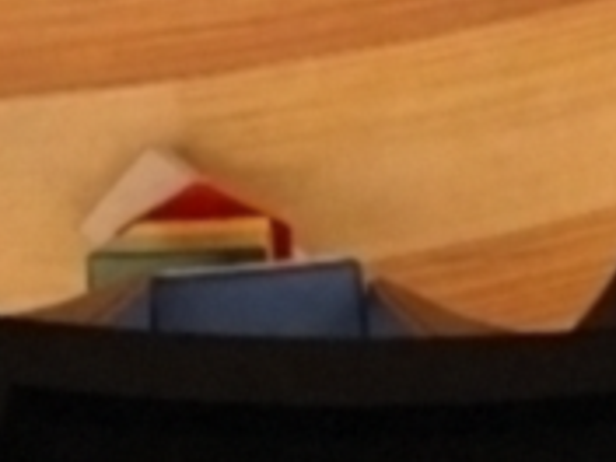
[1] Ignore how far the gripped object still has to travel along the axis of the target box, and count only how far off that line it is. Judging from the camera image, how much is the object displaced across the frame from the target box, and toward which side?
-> 13 mm toward the right
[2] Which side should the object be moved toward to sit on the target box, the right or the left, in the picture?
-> left
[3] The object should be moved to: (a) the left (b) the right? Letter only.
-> a
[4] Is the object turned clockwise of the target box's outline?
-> No.
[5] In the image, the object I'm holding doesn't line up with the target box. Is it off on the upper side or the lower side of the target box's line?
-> lower
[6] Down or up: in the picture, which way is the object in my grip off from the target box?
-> down
